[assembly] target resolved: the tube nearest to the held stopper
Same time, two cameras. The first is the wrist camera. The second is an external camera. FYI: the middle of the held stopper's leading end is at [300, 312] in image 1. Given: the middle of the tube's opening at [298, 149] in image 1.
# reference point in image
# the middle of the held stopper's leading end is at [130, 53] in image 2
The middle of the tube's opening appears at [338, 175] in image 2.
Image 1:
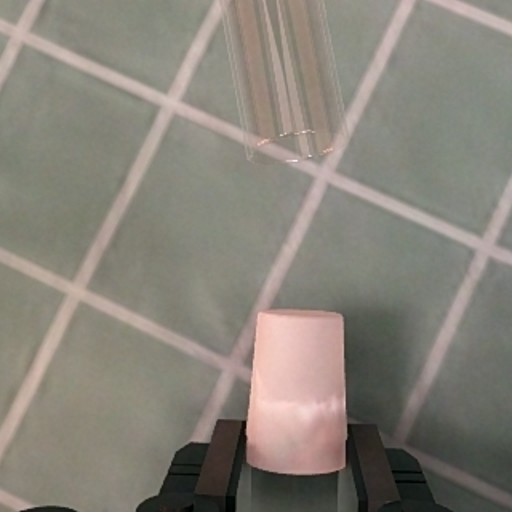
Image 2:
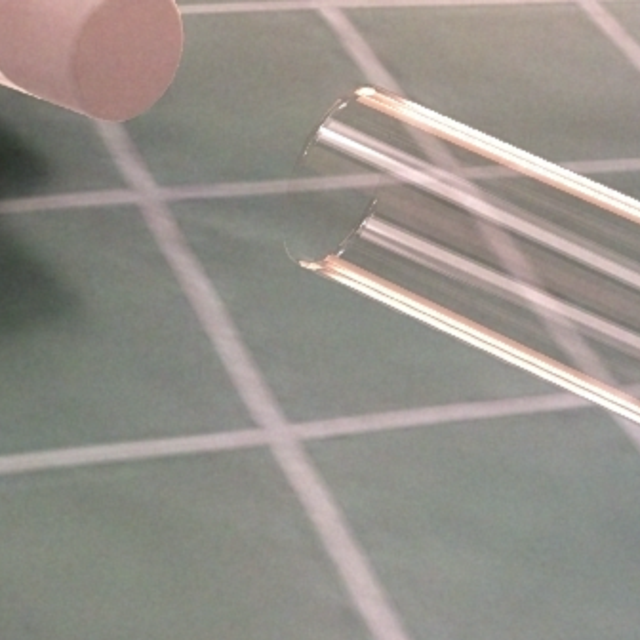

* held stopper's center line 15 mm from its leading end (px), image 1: [297, 392]
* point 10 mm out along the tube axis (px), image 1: [307, 200]
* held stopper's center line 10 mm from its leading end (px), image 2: [70, 26]
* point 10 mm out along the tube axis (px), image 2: [258, 139]
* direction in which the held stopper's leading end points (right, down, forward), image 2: [0.73, 0.37, -0.58]
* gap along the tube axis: 30.6 mm
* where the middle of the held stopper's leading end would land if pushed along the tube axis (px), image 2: [366, 159]
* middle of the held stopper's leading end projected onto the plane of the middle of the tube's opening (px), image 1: [272, 154]
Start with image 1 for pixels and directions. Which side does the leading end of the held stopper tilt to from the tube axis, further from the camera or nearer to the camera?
nearer
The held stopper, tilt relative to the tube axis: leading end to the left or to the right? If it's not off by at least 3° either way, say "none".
right
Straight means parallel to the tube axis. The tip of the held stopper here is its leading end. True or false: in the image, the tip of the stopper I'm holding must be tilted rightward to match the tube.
False
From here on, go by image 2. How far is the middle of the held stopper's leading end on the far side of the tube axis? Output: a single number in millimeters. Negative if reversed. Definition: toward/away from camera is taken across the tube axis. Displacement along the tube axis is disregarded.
+4.3
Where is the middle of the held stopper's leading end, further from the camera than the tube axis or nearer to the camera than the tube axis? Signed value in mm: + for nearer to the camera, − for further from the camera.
-4.3
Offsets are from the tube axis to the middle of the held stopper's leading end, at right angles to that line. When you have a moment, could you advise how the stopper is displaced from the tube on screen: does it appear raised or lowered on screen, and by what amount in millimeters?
Raised, 2.7 mm
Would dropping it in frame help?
Yes
